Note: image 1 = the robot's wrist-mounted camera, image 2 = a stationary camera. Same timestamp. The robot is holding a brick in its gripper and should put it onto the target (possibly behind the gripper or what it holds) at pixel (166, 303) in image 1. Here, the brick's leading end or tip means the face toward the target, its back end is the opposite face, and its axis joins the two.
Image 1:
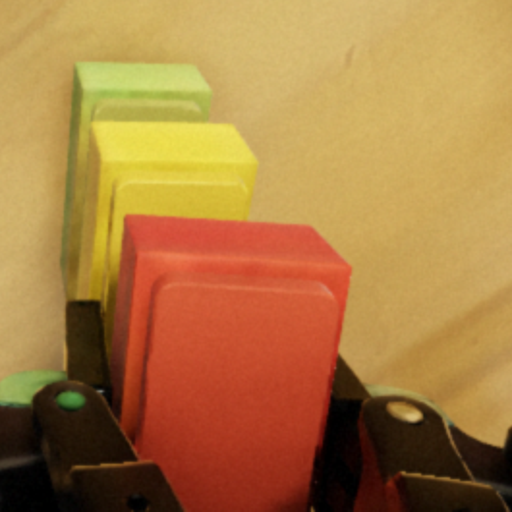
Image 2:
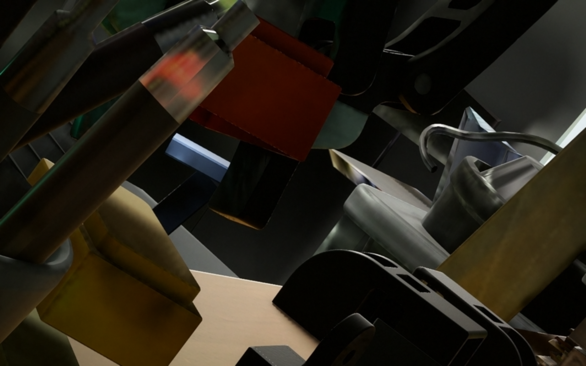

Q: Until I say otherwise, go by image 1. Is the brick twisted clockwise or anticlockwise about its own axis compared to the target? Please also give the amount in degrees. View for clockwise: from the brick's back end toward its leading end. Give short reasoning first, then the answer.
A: Across its leading end, its midline runs from [108, 380] to [286, 392]
Matched to the target, that would run from [108, 382] to [287, 391]
So it's rolled about 1° clockwise
=> 1° clockwise
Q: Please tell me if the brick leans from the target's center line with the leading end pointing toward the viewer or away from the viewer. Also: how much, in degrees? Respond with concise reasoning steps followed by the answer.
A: Leading end at [197, 386]
20 mm back along its center line: [219, 452]
If it were straight, that would be at [226, 474]
The difference has a component of 20.4 px toward the viewer
At about 4.55 px/mm, that's 20.4 / 4.55 = 4.5 mm
Its back end leans asin(4.5 / 20) = 13° that way, so its leading end points away from the viewer
=> 13° away
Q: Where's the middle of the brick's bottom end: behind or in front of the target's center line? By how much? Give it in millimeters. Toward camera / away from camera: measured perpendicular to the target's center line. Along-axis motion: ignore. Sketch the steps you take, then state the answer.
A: Image 1: leading end at [197, 386], target at [166, 303]
Image 2: leading end at [197, 114], target at [130, 218]
Let g be the gap along the axis, d the offset away from image 1's camera, and s the offset to the right in image 1
s ≈ 0.7 mm
In image 1 it looks 15.5 mm out along the axis: 0.62 g + 0.79 d = 15.5
In image 2 it looks 29.1 mm out along the axis: 0.98 g - 0.13 d + 0.12 s = 29.1
Solving: g = 29.2 mm, d = -3.3 mm
=> 3.3 mm in front
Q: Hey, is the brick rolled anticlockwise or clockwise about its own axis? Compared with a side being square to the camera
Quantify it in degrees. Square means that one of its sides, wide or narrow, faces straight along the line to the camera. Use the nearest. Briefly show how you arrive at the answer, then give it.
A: Across its leading end, its midline runs from [108, 380] to [286, 392]
Square to the camera, that would run from [112, 412] to [284, 360]
So it's rolled about 23° clockwise
=> 23° clockwise
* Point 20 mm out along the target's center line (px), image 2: [180, 150]
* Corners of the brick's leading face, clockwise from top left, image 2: [102, 70], [186, 98], [304, 163], [207, 128]
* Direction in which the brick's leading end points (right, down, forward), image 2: [-0.46, 0.89, -0.05]
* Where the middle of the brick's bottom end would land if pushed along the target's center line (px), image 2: [126, 212]
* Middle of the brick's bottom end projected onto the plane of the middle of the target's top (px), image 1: [166, 291]
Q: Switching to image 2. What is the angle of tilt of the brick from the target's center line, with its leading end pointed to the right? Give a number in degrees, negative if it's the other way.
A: 9
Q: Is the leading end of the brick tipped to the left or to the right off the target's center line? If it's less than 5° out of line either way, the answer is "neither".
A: Right
